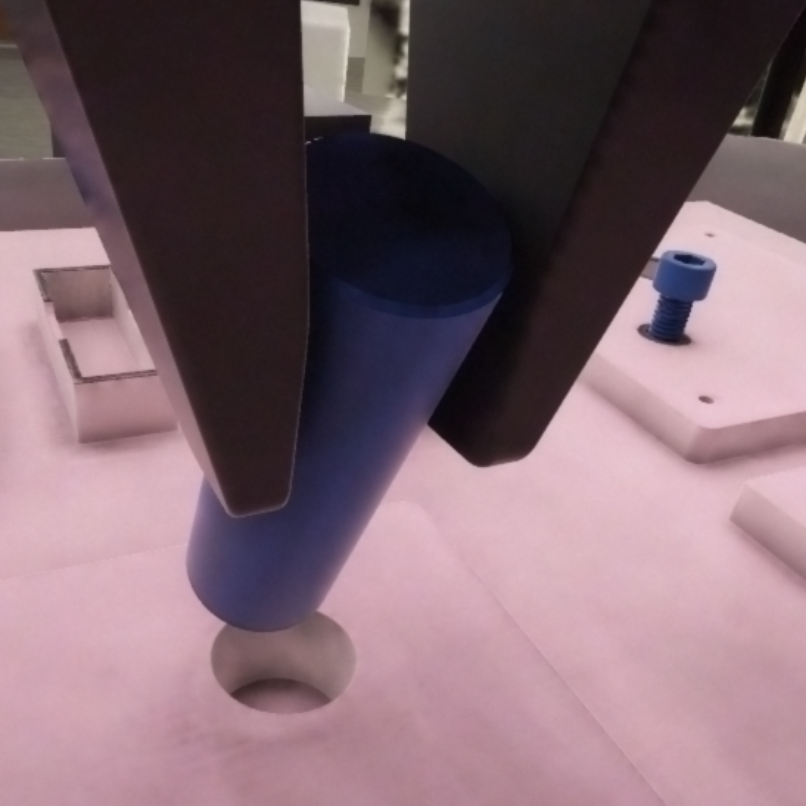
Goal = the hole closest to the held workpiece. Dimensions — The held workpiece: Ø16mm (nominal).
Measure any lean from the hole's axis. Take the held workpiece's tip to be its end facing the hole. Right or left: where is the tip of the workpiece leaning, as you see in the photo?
left
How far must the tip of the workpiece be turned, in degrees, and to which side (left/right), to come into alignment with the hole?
9 degrees, right
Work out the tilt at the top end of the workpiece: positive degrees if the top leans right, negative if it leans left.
+9°
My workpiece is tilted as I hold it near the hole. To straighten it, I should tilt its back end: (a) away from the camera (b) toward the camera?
a
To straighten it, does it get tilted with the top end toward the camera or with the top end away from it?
Top away
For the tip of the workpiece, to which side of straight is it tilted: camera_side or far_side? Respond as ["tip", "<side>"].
["tip", "far_side"]
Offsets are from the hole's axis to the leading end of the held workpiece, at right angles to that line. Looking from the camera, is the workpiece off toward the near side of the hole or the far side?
Near side
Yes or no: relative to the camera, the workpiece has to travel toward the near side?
No
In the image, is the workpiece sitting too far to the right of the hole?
No
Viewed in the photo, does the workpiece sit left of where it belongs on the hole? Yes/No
Yes
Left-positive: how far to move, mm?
-3.4 mm
